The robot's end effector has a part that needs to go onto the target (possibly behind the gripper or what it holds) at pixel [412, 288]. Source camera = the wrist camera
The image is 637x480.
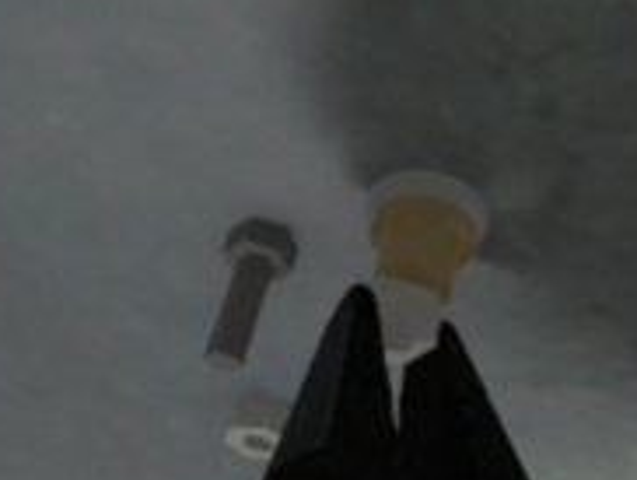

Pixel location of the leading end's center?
(396, 303)
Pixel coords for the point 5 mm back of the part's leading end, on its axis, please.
(388, 341)
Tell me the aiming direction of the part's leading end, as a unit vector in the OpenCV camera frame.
[0.14, -0.72, 0.68]
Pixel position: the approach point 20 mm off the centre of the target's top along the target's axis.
(381, 445)
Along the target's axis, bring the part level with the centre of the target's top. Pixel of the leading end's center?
(400, 285)
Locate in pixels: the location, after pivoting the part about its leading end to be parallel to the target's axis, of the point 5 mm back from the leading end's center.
(389, 339)
